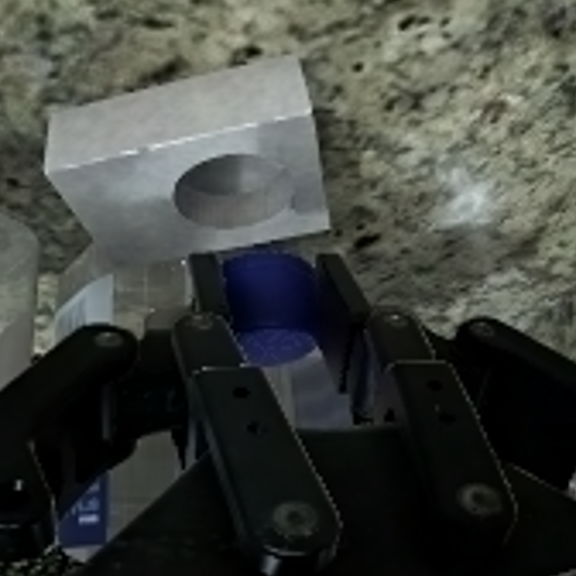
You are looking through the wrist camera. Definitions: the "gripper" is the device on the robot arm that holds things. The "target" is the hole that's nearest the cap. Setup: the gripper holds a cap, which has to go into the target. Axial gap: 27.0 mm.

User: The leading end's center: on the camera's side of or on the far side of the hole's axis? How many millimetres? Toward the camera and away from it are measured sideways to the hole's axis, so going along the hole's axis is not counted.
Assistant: Far side, 3.8 mm

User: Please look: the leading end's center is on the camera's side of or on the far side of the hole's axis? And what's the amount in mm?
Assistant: Far side, 3.8 mm

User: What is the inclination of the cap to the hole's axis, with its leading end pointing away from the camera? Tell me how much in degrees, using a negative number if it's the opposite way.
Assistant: 1

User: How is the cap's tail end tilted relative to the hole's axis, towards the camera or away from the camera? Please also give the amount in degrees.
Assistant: Towards, 1 degree
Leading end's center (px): (261, 277)
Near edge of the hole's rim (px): (228, 154)
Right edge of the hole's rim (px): (294, 186)
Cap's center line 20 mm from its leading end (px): (266, 343)
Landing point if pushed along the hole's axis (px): (251, 199)
